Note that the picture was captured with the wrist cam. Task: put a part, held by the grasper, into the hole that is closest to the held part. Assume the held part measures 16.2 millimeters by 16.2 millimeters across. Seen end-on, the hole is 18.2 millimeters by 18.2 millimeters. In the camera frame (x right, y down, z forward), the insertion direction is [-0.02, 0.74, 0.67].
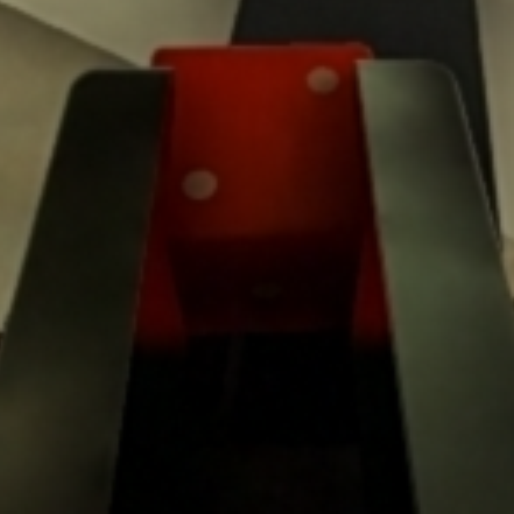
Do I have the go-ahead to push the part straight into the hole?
No. Swing the part's rear end 14 degrees away from the viewer, pivoting on its leading end. Twist it 7 degrees clockwise, as seen from its rear end. Shift the part 6 mm to the right and 3 mm toward the viewer. Then slide it straight in.
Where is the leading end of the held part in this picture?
(266, 244)
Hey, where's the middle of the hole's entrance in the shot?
(334, 349)
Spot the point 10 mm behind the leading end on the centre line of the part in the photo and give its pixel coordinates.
(265, 178)
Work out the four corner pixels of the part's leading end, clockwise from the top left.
(171, 165), (357, 161), (372, 333), (163, 340)
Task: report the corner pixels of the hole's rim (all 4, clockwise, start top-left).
(243, 263), (437, 276), (443, 451), (213, 435)
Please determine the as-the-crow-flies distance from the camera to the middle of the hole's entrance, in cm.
8.2 cm
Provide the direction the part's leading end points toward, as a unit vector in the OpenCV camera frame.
[-0.03, 0.55, 0.83]
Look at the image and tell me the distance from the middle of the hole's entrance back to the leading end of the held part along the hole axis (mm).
10
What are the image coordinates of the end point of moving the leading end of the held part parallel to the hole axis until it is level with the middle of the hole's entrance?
(268, 320)
